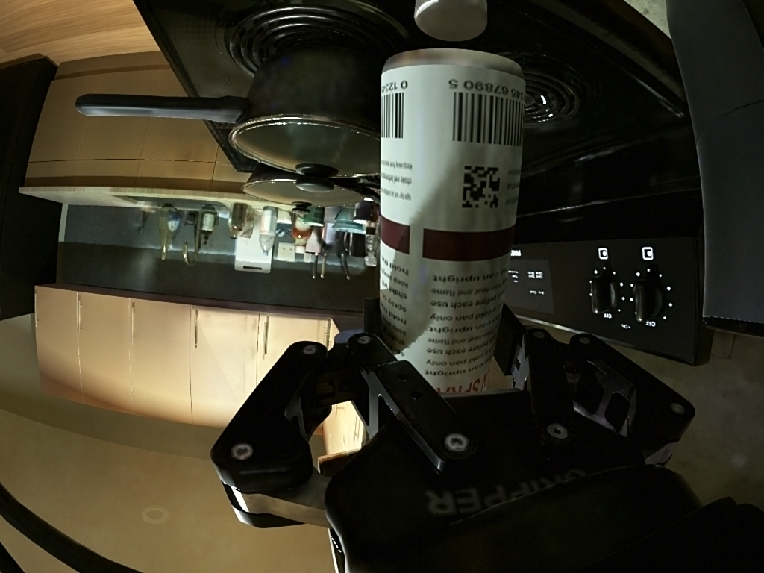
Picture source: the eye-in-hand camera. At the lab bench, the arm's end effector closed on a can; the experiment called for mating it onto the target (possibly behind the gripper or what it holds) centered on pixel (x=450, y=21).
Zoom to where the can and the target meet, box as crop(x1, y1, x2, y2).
crop(250, 0, 680, 430)
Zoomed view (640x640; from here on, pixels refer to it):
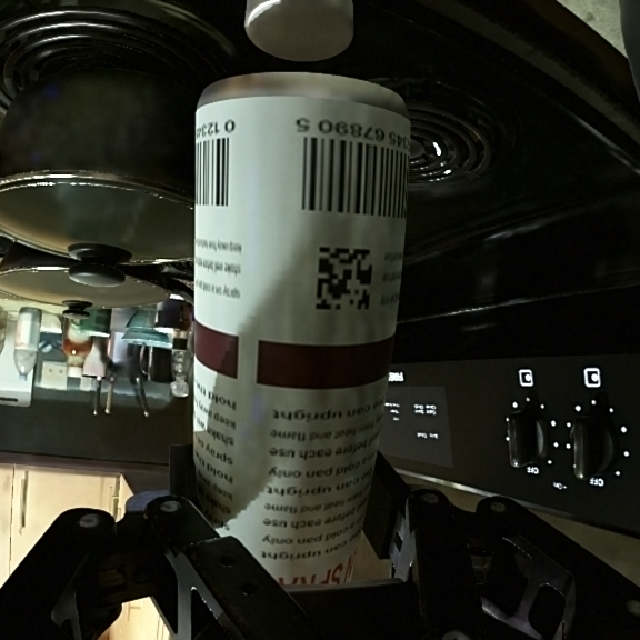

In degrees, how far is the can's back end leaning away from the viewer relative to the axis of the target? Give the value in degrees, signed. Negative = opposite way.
23

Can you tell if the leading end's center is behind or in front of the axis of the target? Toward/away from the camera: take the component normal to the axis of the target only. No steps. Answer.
Behind

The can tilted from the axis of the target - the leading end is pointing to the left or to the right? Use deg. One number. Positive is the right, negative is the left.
-2
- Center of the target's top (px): (299, 32)
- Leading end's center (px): (303, 94)
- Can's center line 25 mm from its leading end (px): (301, 189)
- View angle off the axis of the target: 49°
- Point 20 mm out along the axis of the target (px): (296, 95)
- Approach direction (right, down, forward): [0.10, -0.99, -0.05]
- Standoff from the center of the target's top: 12 mm
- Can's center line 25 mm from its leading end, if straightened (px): (299, 180)
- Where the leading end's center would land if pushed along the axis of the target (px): (304, 60)
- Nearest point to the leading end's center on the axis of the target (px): (297, 67)
